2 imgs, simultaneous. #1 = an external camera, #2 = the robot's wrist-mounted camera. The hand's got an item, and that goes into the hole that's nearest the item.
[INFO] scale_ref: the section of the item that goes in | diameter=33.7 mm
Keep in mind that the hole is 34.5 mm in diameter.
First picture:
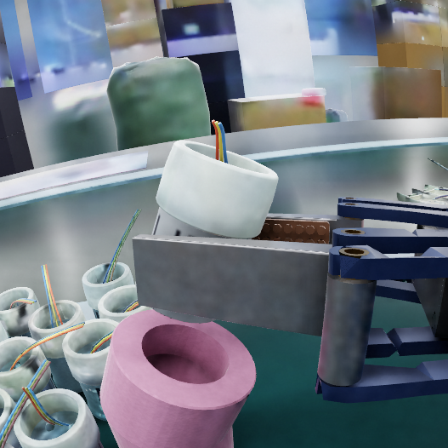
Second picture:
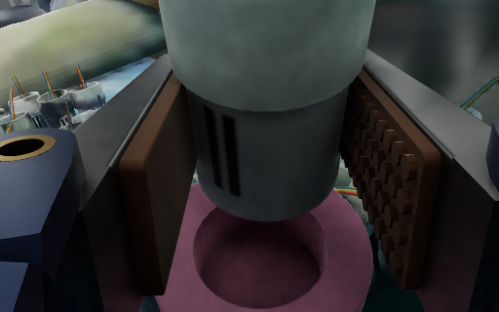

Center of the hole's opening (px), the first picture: (186, 351)
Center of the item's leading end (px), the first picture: (180, 295)
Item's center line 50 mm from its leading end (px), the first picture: (225, 163)
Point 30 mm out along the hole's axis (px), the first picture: (210, 284)
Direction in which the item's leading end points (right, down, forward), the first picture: [-0.27, 0.87, 0.42]
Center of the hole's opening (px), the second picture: (259, 245)
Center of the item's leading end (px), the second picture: (266, 164)
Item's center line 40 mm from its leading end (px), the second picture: (266, 13)
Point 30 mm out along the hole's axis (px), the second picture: (257, 165)
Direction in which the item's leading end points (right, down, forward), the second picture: [0.03, 0.68, 0.73]
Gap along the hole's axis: 20 mm
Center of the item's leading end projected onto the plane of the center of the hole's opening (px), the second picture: (267, 214)
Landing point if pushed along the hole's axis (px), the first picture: (166, 337)

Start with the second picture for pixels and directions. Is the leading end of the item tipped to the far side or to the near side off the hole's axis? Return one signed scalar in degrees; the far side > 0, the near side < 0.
+1.7

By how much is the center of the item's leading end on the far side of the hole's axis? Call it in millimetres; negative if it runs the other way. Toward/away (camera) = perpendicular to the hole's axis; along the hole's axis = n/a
+10

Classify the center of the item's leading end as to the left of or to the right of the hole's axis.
Right

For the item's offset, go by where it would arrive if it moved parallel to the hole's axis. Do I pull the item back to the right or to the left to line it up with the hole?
left
